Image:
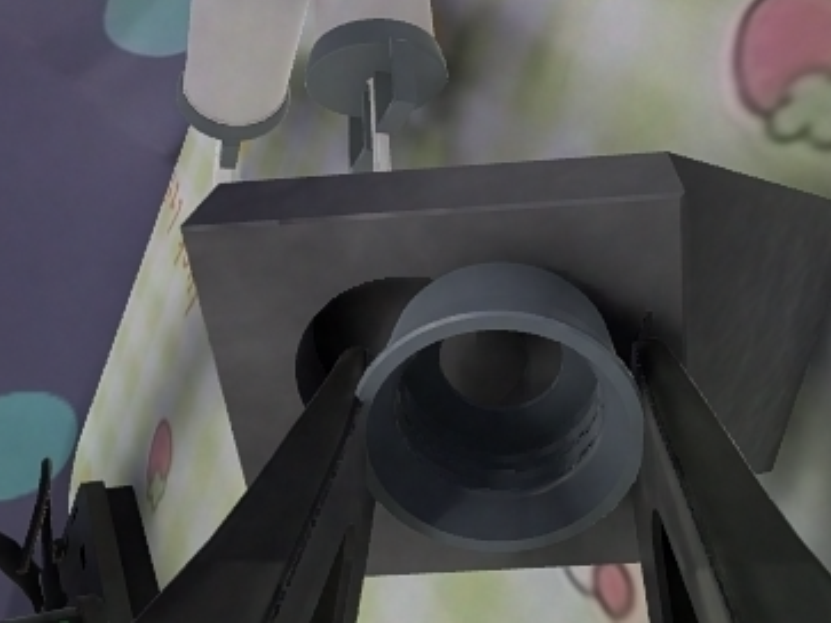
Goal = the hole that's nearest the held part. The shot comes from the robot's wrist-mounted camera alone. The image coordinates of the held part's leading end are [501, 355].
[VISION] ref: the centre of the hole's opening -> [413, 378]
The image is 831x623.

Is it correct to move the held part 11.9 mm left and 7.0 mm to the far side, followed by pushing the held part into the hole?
Yes. It's already straight, so go ahead.
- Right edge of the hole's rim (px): [531, 393]
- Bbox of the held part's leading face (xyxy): [391, 258, 611, 442]
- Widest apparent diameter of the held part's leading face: 220 px
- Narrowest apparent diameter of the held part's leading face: 183 px
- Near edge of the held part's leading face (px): [516, 259]
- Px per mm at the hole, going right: 6.9
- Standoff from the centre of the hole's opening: 1.3 mm
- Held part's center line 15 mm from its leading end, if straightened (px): [496, 439]
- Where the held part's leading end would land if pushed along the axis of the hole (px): [501, 348]
